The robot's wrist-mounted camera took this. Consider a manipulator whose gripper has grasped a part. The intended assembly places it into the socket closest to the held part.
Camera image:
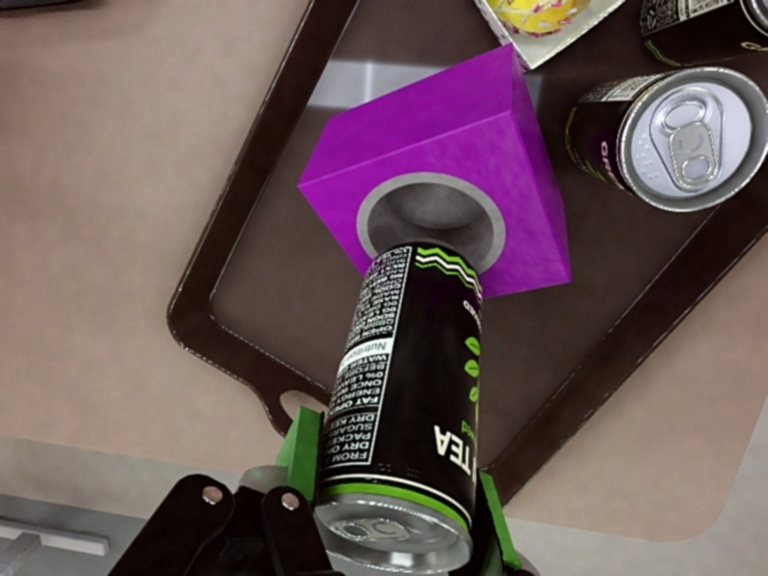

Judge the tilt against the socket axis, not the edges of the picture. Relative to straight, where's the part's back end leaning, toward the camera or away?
It's leaning toward the camera.
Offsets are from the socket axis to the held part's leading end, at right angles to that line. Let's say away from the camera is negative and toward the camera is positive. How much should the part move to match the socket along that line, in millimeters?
+21.0 mm
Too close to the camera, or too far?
Too far.
